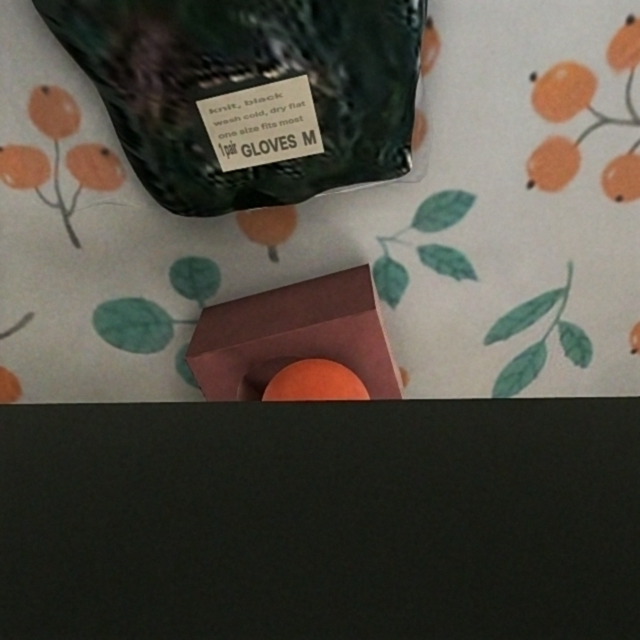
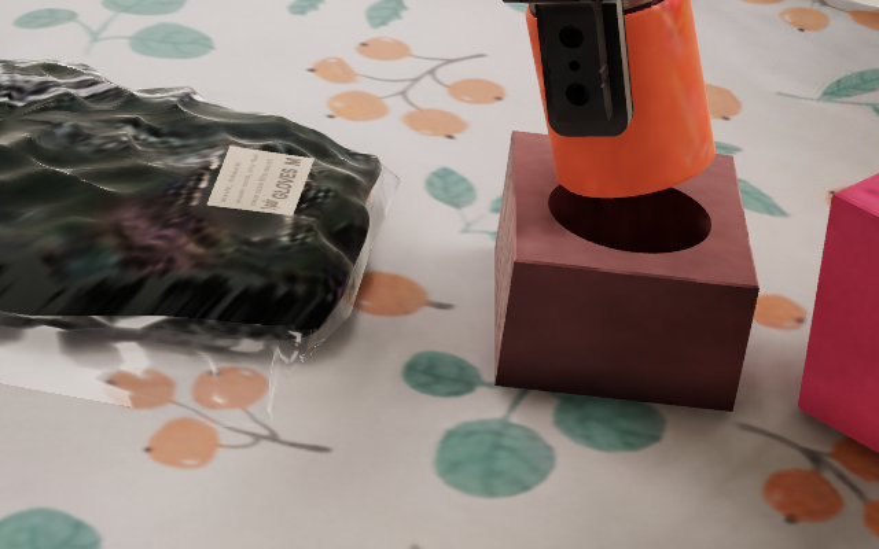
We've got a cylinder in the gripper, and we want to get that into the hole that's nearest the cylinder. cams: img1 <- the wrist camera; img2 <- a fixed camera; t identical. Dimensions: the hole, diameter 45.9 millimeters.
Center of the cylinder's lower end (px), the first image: (316, 412)
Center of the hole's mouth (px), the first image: (291, 401)
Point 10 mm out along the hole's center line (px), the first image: (290, 418)
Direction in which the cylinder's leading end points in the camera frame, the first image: [0.00, -0.21, 0.98]
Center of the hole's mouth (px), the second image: (629, 212)
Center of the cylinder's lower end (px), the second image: (636, 166)
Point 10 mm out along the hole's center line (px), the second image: (635, 181)
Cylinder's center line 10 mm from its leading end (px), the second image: (630, 134)
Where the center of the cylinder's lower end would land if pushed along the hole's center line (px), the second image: (631, 195)
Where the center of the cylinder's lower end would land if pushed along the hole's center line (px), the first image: (316, 398)

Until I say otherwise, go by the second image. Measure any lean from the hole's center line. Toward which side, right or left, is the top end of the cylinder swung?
left

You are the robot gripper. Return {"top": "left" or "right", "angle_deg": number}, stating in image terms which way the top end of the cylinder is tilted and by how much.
{"top": "left", "angle_deg": 19}

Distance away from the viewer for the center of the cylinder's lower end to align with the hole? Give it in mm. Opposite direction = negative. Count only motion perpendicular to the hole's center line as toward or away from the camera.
-11

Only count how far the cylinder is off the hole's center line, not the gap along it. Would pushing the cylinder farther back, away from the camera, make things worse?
Yes

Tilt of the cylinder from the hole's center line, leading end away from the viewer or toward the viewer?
Toward
